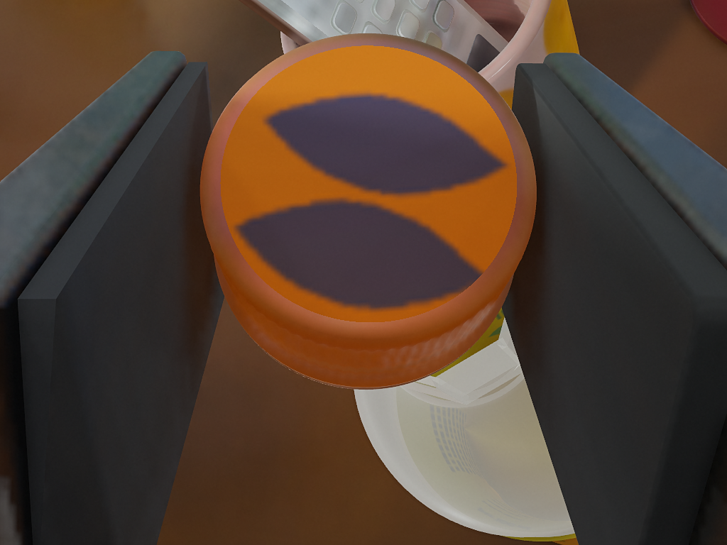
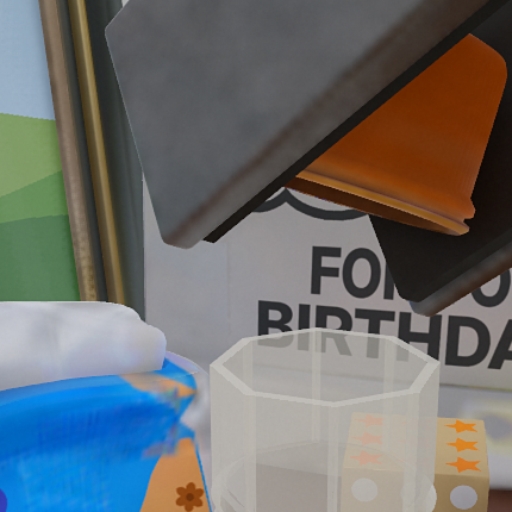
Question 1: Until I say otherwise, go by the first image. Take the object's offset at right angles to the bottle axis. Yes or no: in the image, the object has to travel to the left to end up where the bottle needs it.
No

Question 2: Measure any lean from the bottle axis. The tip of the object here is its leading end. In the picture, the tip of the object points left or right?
left

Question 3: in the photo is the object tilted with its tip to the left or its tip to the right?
left

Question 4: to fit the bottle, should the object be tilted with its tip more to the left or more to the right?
right
